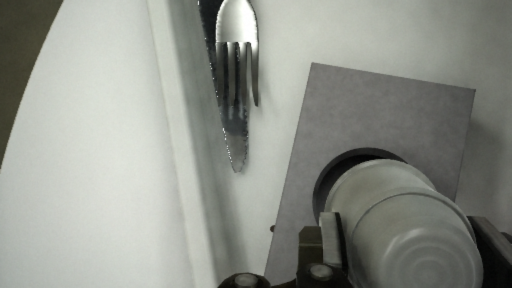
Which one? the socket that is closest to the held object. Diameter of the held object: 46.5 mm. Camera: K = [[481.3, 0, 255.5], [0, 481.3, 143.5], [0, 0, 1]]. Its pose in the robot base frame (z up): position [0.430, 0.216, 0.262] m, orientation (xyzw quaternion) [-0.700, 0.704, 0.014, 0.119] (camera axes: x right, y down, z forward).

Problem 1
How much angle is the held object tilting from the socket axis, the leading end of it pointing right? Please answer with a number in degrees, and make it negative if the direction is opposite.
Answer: -5

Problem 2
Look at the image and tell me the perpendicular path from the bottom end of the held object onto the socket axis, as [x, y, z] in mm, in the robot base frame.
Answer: [5.8, 4.8, 0.0]

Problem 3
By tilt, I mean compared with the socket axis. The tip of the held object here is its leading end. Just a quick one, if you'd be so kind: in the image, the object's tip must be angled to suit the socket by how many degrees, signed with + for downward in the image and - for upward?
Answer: +13°

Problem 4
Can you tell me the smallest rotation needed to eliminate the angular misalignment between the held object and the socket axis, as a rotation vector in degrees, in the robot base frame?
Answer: [-6, 13, 0]

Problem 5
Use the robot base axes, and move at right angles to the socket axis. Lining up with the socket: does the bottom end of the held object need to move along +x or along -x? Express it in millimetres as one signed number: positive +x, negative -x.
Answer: +5.8

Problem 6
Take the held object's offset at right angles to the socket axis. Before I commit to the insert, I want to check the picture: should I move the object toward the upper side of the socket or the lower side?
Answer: Move it toward the upper side in the picture.

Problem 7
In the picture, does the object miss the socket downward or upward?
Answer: It misses downward in the picture.

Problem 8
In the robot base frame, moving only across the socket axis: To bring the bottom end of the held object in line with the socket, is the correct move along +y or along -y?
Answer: +y

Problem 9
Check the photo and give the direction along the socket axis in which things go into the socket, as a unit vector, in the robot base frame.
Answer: [0.00, 0.00, -1.00]

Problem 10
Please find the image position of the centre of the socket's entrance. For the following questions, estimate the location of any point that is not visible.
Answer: (368,202)

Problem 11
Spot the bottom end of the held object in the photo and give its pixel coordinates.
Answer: (381,216)

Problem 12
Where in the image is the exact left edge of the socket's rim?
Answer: (312,202)

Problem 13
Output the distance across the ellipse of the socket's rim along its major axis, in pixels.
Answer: 115

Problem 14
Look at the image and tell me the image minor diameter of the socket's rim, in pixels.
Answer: 110

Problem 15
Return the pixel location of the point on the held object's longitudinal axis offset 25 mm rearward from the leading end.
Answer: (394,231)

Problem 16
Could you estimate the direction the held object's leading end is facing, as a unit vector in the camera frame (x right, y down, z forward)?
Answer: [0.09, -0.07, 0.99]

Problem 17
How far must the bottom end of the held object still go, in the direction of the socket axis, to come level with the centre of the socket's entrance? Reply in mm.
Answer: Hard to tell when looking along the axis: about 0 to 18 mm. A look from the side would settle it.

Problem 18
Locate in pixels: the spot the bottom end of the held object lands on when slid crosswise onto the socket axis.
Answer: (369,201)

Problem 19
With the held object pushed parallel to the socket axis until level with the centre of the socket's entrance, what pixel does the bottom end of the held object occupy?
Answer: (379,216)
